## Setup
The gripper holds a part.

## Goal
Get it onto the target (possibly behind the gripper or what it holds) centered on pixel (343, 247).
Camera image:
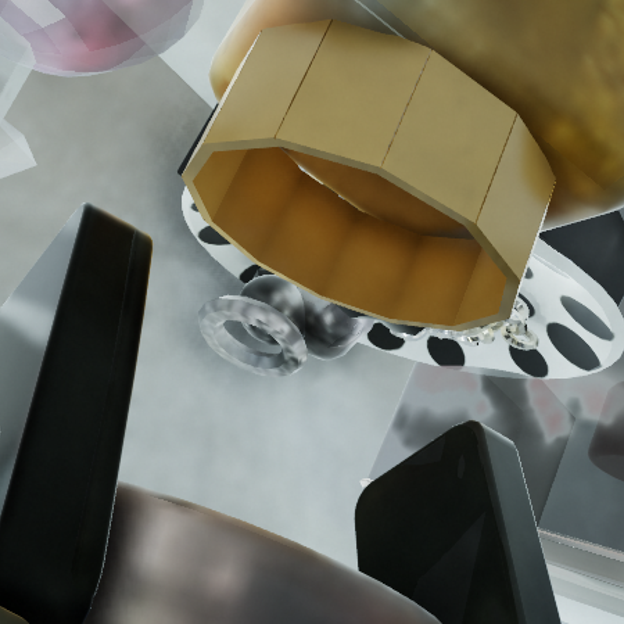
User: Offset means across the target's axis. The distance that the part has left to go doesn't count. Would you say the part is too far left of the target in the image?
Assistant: No
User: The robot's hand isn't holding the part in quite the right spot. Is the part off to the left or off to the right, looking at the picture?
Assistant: It's off to the right.
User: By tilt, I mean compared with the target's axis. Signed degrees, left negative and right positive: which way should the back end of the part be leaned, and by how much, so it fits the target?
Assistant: -4°
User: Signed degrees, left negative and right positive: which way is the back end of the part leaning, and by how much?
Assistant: +4°
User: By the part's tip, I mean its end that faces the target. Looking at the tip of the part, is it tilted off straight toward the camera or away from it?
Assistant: Away
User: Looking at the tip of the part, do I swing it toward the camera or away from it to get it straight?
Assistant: Toward
